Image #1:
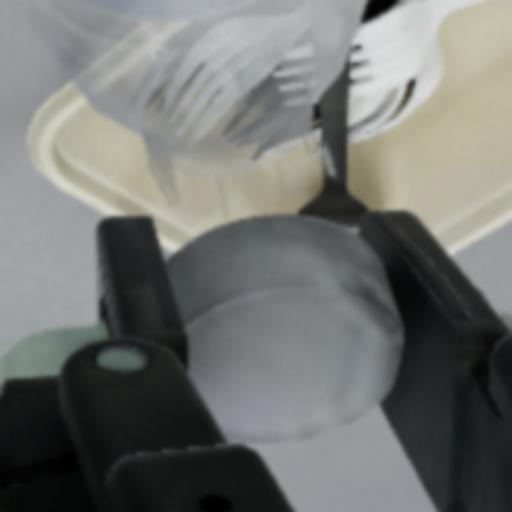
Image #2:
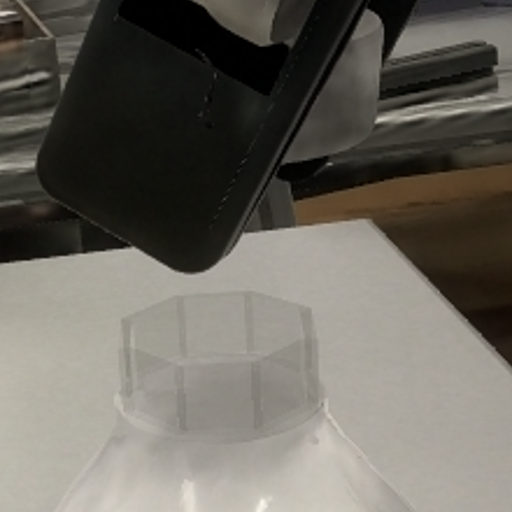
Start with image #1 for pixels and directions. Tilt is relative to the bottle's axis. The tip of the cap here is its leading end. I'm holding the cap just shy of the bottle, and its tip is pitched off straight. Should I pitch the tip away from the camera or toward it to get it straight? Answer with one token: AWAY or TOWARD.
TOWARD
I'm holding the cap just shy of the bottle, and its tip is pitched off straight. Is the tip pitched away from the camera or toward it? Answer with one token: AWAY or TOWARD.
AWAY
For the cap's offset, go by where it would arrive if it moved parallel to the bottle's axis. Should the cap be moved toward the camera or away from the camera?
away from the camera
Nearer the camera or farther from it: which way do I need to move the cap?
Farther from it.
